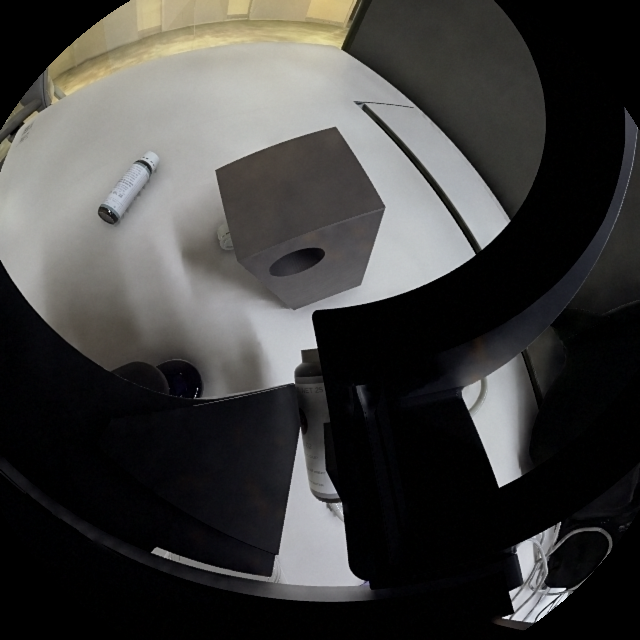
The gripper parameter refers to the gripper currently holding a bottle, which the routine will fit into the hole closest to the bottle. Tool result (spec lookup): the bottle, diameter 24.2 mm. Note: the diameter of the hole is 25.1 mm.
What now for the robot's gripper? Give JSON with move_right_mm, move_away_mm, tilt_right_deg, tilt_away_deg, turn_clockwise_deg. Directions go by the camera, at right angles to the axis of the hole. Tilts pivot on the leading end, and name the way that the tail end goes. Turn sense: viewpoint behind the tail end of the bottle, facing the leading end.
{"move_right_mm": 3.8, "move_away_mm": -8.8, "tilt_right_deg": 14, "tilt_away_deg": -1, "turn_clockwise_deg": 0}
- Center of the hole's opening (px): (297, 263)
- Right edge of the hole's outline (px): (325, 253)
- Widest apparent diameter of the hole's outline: 59 px
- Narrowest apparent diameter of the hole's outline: 22 px
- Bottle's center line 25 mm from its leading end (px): (325, 404)
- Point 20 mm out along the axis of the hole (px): (313, 306)
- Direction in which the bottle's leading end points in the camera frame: [-0.11, -0.99, 0.11]
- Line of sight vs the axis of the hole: 69 deg
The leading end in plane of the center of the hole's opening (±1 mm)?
No
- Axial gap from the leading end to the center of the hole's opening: 36.4 mm
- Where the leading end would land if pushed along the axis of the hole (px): (291, 272)
